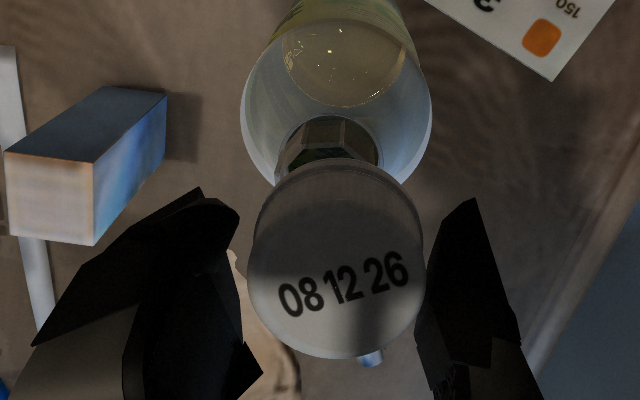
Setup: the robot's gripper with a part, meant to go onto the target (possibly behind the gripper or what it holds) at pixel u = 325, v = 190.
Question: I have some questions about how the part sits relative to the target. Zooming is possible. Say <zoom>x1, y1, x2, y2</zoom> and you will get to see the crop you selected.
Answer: <zoom>210, 50, 520, 360</zoom>
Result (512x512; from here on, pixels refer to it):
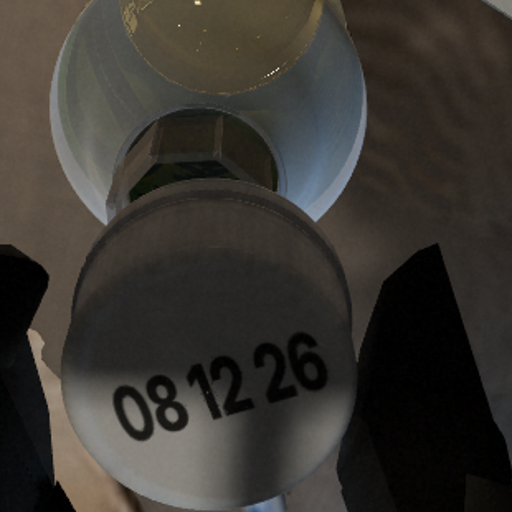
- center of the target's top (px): [190, 231]
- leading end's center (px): [212, 303]
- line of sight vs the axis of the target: 24°
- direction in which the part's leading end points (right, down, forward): [0.05, -0.37, 0.93]
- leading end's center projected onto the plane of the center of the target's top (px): [218, 198]
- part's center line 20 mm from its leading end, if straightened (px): [207, 396]

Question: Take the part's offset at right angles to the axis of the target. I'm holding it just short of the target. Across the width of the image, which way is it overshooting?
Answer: To the right.

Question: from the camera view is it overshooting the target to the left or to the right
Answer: to the right

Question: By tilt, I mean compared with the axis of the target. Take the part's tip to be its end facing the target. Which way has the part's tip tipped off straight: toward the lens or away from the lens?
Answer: Away from the lens, by 3°.

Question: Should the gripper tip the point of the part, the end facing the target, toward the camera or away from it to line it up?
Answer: Toward the camera

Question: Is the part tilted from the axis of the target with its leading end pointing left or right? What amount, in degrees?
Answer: 0°

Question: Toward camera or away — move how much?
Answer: 5.7 mm away from the camera.

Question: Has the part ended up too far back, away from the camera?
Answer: No
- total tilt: 3°
